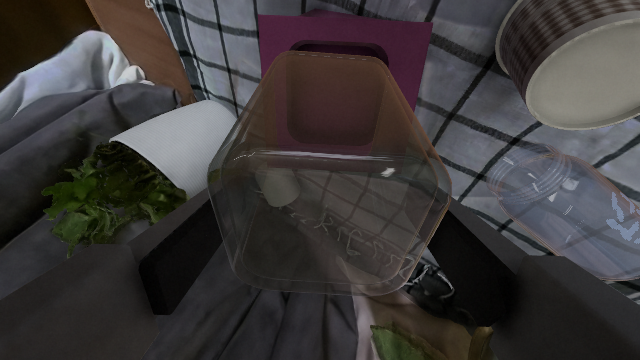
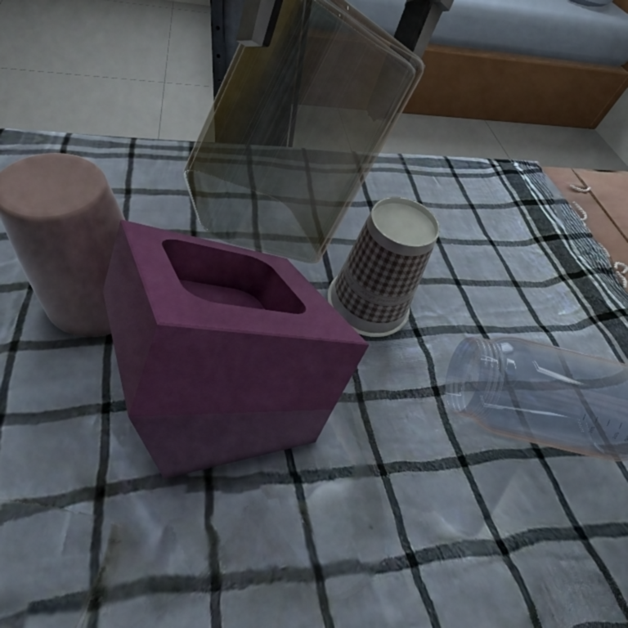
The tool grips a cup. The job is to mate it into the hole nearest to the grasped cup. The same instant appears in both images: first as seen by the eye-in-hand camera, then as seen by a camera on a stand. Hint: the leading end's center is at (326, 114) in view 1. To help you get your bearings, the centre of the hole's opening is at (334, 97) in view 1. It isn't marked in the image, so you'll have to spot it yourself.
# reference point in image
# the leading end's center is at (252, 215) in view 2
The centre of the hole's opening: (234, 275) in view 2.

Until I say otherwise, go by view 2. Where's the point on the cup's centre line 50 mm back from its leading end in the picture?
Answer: (300, 118)

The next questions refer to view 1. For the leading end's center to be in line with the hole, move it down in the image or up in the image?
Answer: up

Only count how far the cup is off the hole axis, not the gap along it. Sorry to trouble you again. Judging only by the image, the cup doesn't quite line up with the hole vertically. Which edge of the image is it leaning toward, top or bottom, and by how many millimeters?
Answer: Bottom, 6 mm

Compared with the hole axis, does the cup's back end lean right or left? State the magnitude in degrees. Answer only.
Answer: left, 1°

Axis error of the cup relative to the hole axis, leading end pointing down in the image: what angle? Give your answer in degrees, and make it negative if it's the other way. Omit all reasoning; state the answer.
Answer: -12

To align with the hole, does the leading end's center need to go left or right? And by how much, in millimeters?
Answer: right, 6 mm

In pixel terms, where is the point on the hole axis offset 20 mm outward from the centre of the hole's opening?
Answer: (335, 101)

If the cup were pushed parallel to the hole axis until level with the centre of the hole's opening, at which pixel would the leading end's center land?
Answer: (326, 106)

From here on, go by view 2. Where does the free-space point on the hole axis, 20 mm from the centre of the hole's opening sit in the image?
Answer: (247, 241)

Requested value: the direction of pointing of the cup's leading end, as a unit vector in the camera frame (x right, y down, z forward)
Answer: [-0.49, 0.71, 0.50]

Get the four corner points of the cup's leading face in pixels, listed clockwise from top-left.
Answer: (178, 163), (286, 201), (327, 268), (201, 237)

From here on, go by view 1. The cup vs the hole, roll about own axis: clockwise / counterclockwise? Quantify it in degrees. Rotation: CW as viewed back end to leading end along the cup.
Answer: clockwise, 1°

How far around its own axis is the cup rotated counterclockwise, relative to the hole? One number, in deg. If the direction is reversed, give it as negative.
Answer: -1

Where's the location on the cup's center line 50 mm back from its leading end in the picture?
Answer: (325, 161)

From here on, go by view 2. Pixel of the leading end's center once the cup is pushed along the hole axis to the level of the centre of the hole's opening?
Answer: (229, 278)

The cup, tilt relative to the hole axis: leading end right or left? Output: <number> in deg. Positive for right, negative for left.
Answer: -5

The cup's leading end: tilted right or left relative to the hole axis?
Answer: left

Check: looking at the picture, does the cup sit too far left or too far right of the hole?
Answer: Too far left

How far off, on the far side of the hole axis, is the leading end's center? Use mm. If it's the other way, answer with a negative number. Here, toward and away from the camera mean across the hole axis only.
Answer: -8
